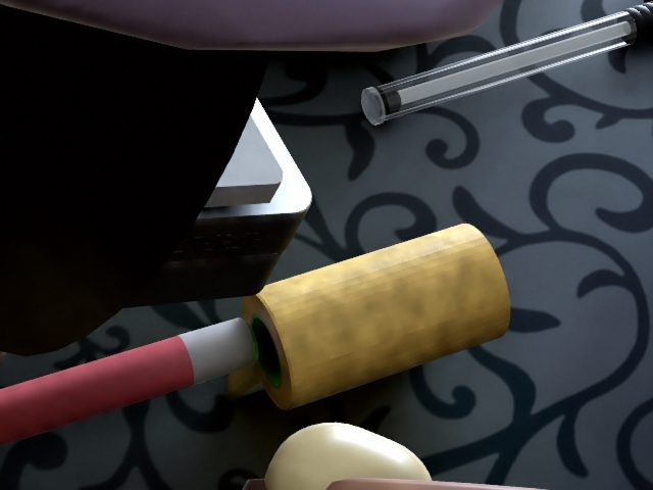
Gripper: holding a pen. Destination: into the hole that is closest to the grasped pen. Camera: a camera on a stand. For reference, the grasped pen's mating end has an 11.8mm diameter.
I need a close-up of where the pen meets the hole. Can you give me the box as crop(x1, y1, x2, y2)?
crop(70, 190, 360, 480)
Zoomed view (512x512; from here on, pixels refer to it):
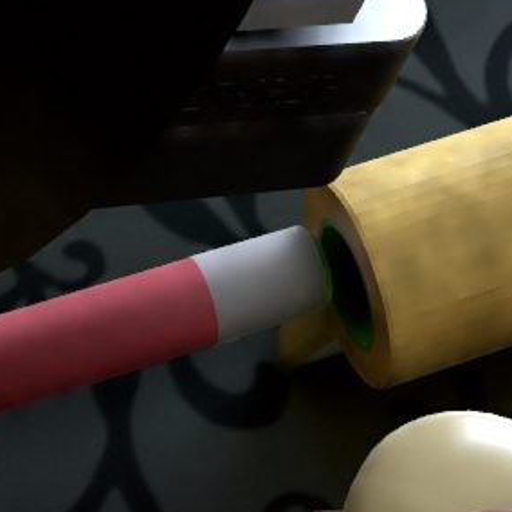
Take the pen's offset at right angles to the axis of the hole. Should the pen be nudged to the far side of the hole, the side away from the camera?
No
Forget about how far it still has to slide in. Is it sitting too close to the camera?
No
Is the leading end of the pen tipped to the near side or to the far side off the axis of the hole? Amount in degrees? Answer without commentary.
Far side, 2°
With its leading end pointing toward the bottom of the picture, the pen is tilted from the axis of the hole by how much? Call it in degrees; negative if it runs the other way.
+1
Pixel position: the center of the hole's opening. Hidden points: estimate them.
(346, 284)
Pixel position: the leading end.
(317, 265)
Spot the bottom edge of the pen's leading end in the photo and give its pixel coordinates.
(330, 307)
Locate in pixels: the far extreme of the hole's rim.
(329, 289)
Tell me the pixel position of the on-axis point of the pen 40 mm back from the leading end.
(18, 358)
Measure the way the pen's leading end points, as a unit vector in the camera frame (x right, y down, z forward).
[0.90, -0.26, 0.35]
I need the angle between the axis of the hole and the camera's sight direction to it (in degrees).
74°
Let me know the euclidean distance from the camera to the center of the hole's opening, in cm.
36.2 cm
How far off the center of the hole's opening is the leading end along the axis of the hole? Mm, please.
0.3 mm
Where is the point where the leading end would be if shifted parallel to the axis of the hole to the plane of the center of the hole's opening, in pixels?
(319, 264)
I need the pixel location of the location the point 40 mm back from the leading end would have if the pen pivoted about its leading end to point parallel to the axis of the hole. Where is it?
(18, 362)
